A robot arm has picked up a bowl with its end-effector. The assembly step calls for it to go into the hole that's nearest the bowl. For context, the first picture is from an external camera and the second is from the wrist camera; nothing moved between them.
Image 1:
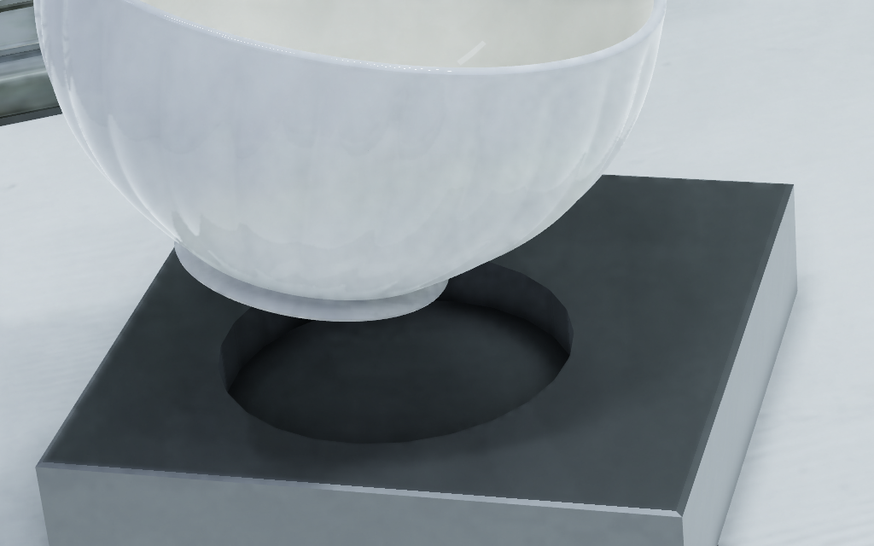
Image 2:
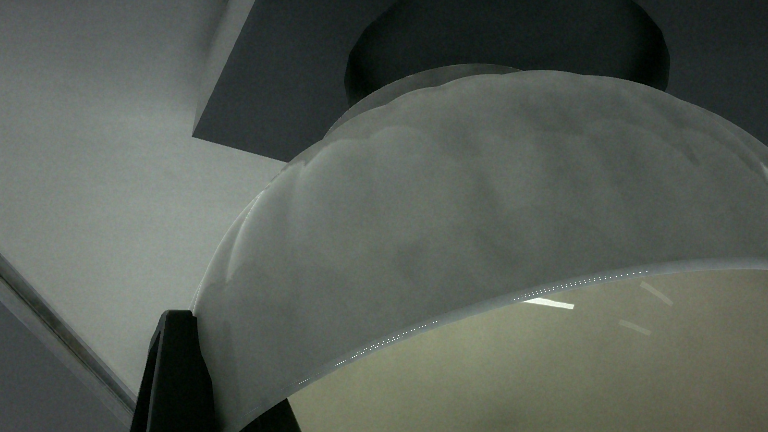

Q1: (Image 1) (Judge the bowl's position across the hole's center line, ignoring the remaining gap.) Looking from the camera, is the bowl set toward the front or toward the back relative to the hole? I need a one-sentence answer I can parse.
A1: It is set toward the back.
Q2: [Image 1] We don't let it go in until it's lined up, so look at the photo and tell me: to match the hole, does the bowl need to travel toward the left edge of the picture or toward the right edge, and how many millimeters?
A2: Toward the right edge, 14.7 mm
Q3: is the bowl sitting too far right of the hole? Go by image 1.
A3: no
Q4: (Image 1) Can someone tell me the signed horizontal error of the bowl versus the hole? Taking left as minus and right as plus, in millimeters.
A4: -14.7 mm
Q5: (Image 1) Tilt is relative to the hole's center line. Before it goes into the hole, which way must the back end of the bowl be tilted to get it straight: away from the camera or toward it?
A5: The back end must be tilted 5° toward the camera.
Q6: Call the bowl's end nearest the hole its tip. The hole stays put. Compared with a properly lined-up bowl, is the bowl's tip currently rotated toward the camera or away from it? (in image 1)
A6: The tip is rotated 5° toward the camera.
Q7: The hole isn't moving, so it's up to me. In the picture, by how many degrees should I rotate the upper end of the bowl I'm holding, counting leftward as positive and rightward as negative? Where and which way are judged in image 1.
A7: 13°
